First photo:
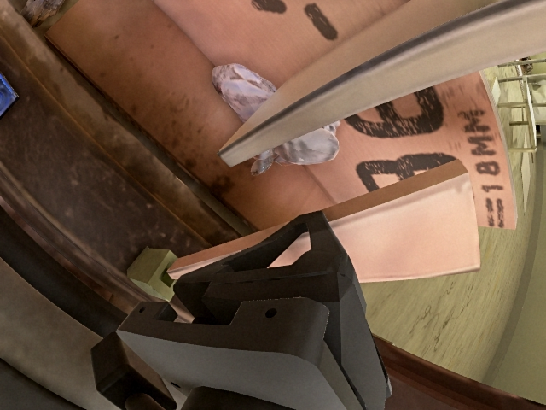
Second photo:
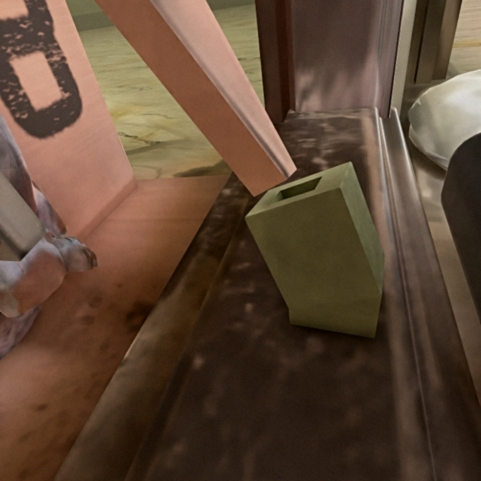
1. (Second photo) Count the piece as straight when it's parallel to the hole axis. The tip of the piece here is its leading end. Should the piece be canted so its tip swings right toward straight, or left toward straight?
Left
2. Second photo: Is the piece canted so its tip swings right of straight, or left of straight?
Right
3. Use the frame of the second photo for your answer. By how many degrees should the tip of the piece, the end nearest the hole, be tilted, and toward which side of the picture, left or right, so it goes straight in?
10° to the left
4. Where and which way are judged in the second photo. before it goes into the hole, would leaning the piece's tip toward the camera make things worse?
yes
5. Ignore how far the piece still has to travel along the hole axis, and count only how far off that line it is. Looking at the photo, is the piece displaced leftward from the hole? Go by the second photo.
Yes
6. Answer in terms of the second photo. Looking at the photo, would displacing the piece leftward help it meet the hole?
No
